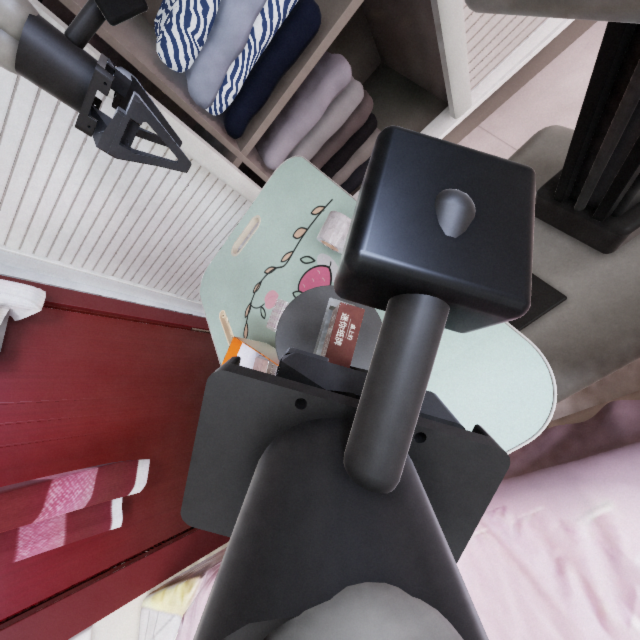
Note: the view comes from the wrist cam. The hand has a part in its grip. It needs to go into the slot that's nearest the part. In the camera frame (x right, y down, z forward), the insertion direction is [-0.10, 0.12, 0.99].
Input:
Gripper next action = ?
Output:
Move the part 1.4 mm right and 6.8 mm toward the top of the picture. Then guide it straight in.
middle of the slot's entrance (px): [331, 339]
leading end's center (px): [334, 346]
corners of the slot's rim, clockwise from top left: [330, 305], [351, 311], [333, 375], [311, 368]
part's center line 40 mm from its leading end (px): [341, 346]
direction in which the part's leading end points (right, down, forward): [-0.07, 0.10, 0.99]
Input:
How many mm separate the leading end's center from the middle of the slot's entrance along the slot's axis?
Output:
Unclear when looking along the axis: probably 16 to 41 mm. A side view would settle it.
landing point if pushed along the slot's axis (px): [330, 346]
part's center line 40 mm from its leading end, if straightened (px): [343, 345]
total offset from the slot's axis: 7.0 mm
